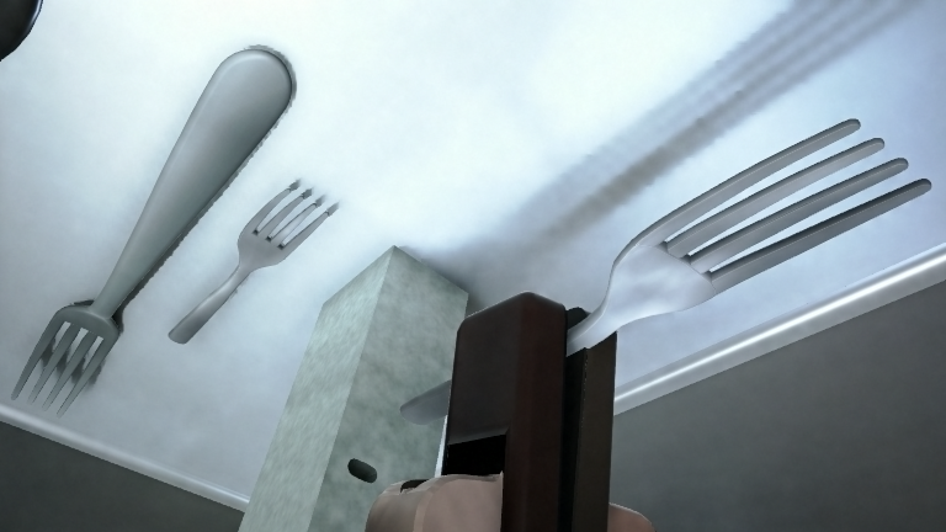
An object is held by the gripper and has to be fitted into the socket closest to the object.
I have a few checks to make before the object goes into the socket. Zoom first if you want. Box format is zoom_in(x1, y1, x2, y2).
zoom_in(320, 340, 510, 530)
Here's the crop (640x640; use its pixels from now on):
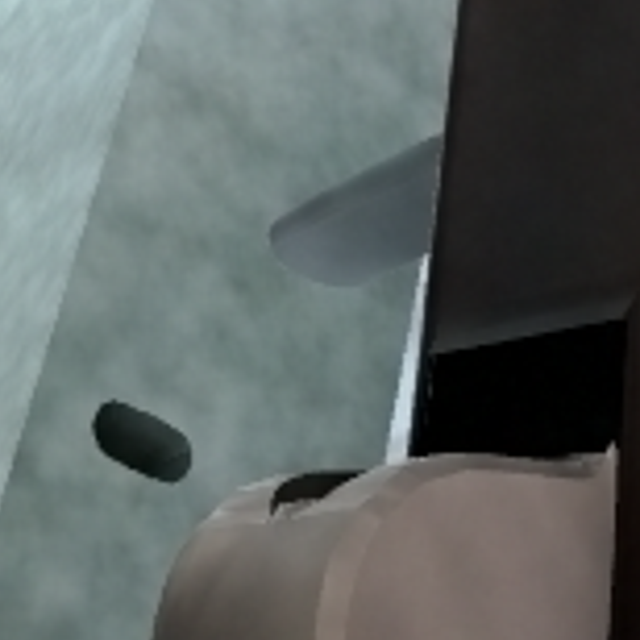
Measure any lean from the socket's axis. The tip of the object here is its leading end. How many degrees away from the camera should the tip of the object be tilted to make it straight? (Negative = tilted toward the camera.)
-10°
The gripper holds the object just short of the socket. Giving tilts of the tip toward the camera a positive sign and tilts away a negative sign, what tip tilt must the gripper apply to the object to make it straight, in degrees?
+10°
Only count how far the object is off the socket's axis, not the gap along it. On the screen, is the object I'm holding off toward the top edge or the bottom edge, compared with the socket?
top
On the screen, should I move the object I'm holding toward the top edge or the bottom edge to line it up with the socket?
bottom
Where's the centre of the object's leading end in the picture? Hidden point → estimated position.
[303, 259]
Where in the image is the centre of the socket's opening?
[142, 442]
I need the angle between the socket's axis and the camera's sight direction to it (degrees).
35°
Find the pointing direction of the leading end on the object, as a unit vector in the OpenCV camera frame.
[-0.53, 0.40, 0.74]
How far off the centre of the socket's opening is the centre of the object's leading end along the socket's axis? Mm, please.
22 mm
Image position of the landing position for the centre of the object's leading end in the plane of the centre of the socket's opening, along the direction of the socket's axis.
[109, 365]
